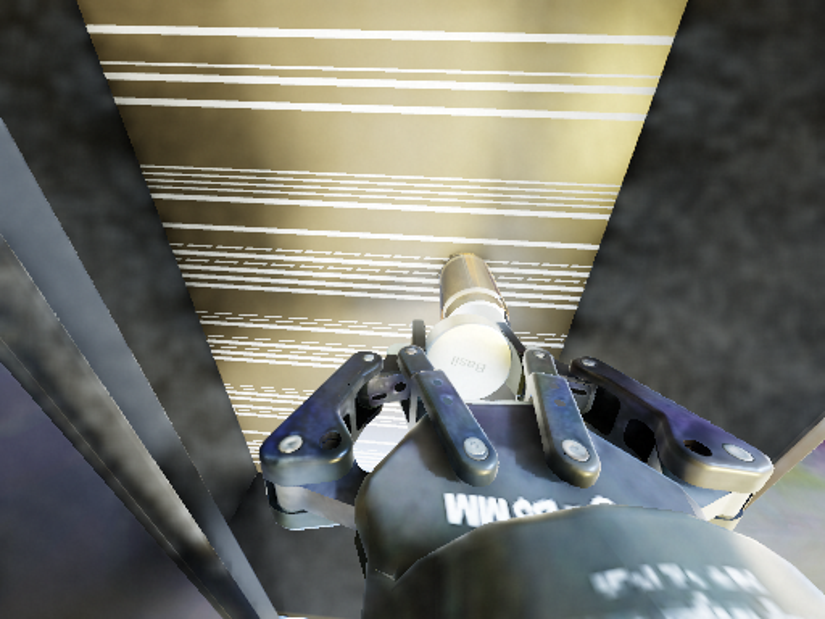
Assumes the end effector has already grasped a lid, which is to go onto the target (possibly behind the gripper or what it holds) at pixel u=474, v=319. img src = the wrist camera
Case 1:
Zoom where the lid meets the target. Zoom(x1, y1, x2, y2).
zoom(340, 220, 540, 420)
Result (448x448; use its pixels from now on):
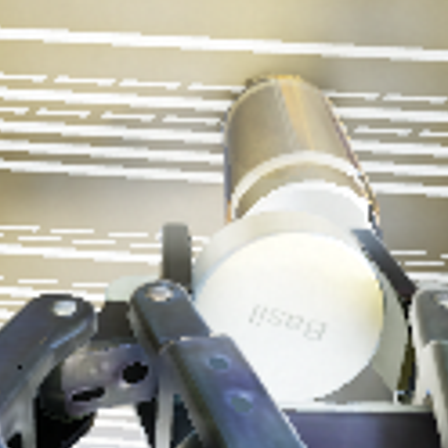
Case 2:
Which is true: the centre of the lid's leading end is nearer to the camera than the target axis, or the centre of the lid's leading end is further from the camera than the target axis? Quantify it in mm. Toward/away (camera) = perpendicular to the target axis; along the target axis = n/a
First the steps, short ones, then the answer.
Leading end at [276, 293], target at [301, 223]
Gap along the axis ≈ 34.8 mm
Pushed straight on, it lands at [265, 221]
Its miss has a component of 8.7 px nearer to the camera
Scale that way ≈ 2.94 px/mm
Offset = 8.7 / 2.94 = 3.0 mm
Final answer: nearer, 3.0 mm
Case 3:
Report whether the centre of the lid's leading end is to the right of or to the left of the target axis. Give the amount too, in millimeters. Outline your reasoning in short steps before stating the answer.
Leading end at [276, 293], target at [301, 223]
Gap along the axis ≈ 34.8 mm
Pushed straight on, it lands at [265, 221]
Its miss has a component of 35.2 px to the left
Scale that way ≈ 3.51 px/mm
Offset = 35.2 / 3.51 = 10.0 mm
Final answer: left, 10.0 mm
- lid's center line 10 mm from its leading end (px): [284, 314]
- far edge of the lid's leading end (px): [294, 368]
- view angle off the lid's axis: 29°
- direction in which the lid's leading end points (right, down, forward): [0.00, -0.33, 0.95]
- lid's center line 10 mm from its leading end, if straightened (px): [280, 320]
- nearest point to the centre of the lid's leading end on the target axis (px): [320, 296]
